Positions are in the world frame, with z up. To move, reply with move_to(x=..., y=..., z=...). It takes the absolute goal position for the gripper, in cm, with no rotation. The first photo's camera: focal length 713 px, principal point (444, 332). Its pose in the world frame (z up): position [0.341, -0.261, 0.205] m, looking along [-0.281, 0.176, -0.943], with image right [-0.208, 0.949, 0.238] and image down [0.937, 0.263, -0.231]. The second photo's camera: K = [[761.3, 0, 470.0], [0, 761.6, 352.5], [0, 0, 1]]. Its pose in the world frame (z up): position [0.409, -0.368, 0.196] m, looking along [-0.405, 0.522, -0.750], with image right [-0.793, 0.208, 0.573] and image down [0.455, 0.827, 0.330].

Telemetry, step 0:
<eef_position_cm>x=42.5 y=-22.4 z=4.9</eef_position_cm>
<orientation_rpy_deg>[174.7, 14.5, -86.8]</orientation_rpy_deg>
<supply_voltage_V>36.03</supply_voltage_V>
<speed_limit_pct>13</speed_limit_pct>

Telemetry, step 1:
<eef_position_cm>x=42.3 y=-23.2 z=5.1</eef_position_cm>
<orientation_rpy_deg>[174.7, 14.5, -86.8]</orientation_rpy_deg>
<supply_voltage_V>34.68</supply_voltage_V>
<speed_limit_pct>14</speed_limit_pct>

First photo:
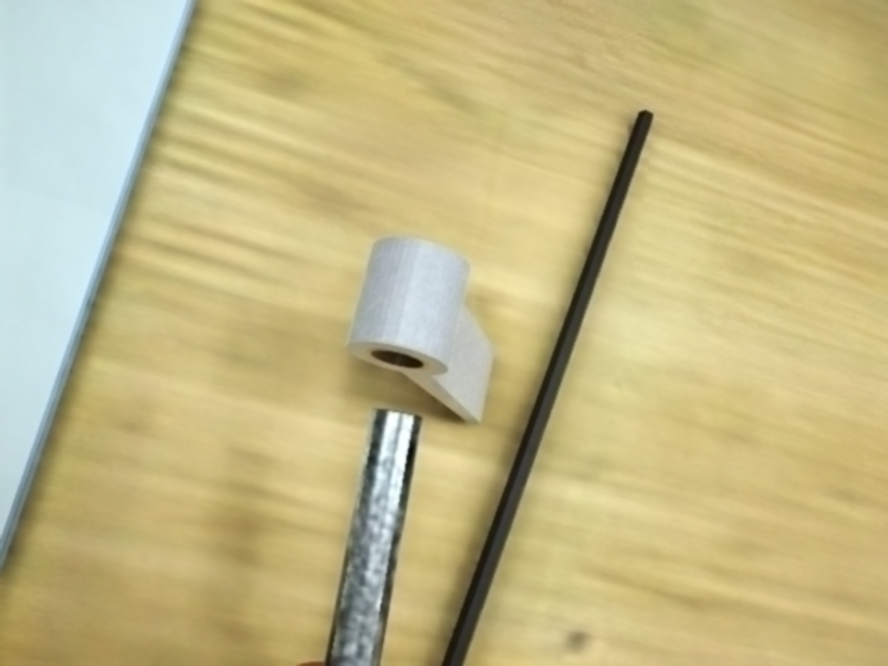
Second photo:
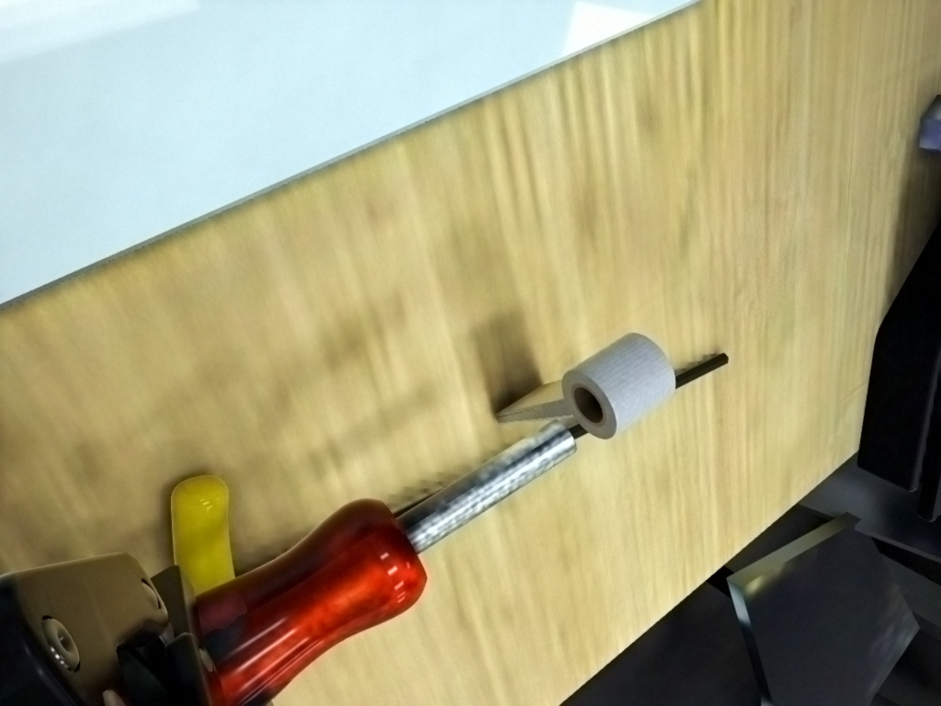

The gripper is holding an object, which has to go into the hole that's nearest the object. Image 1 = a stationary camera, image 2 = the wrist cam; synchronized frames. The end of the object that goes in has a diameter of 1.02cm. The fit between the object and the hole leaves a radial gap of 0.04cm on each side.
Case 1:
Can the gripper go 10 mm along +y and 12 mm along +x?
move_to(x=43.5, y=-22.2, z=5.1)
